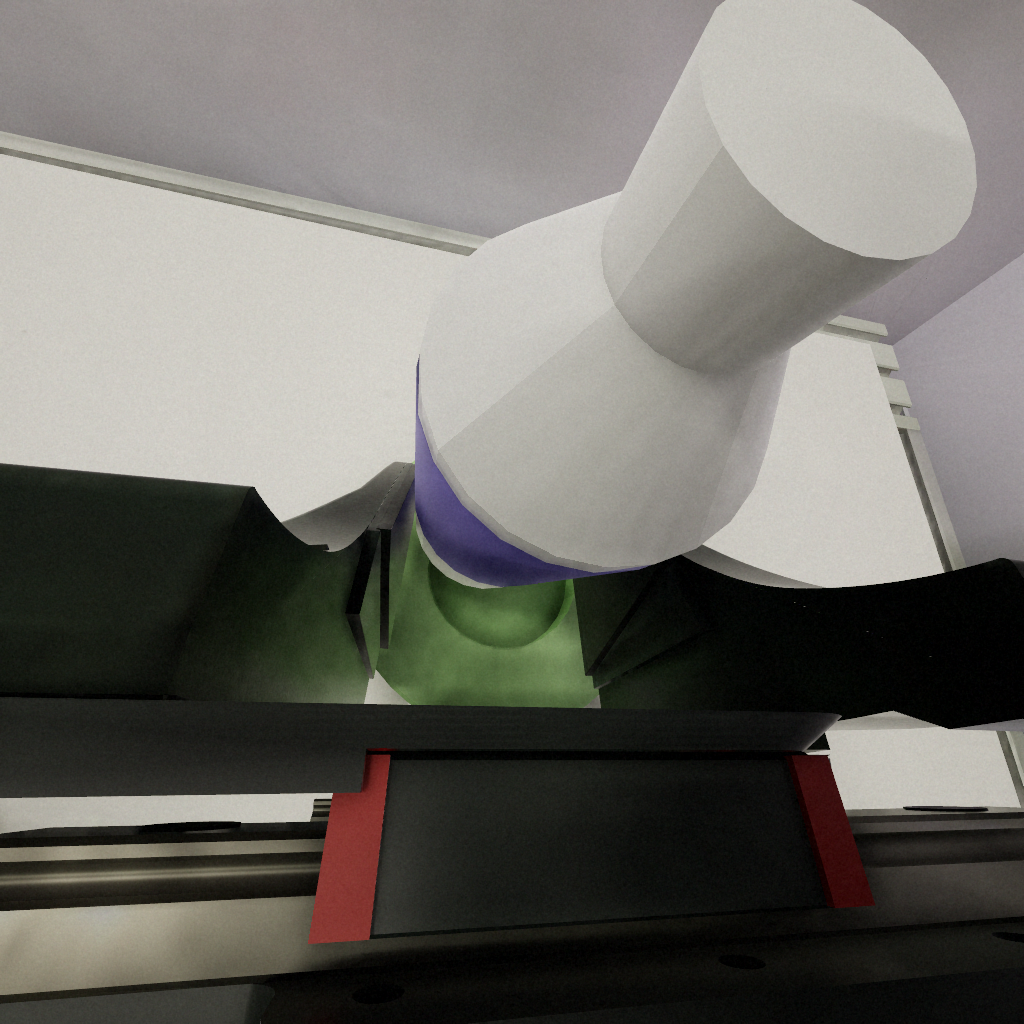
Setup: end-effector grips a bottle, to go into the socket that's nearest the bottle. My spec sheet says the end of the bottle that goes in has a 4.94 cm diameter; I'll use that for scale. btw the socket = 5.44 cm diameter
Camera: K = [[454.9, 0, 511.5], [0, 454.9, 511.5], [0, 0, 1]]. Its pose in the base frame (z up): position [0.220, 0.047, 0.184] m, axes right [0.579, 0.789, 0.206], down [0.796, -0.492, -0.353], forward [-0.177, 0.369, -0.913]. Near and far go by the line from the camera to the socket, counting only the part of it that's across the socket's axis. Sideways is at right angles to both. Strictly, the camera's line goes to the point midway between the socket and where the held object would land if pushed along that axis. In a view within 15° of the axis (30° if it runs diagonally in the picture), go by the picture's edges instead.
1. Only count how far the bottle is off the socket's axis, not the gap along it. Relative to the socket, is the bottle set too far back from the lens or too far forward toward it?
Too far back from the lens, 10 mm.
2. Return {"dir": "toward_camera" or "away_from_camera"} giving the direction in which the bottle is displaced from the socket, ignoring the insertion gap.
{"dir": "away_from_camera"}
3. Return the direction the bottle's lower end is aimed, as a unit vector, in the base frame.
[-0.14, 0.10, -0.99]
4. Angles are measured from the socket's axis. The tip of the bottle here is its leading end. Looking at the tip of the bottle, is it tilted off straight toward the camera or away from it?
Away
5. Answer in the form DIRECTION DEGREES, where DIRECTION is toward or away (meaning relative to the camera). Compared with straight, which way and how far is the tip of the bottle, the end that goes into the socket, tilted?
away 9
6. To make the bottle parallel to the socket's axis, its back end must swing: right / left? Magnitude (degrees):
5 degrees left
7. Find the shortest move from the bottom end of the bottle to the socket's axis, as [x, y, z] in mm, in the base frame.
[18.0, -3.2, 0.0]
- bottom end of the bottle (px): [487, 517]
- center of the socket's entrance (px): [504, 569]
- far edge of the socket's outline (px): [538, 510]
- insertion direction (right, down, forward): [-0.21, 0.35, 0.91]
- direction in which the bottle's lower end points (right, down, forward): [-0.21, 0.19, 0.96]
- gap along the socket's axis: 8 mm
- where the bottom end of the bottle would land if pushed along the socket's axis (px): [483, 525]
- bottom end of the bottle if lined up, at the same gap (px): [509, 563]
